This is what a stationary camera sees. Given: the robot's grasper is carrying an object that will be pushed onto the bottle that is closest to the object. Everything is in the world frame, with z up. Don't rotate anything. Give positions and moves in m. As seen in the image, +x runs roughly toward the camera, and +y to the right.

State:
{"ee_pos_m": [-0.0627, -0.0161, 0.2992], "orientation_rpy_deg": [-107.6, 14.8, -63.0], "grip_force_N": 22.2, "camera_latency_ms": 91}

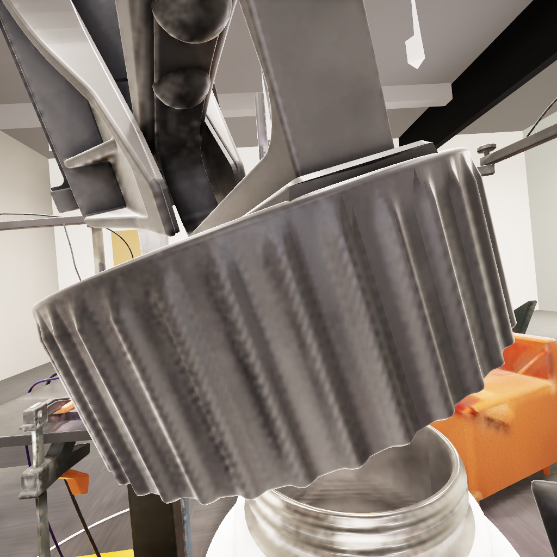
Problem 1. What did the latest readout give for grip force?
22.2 N
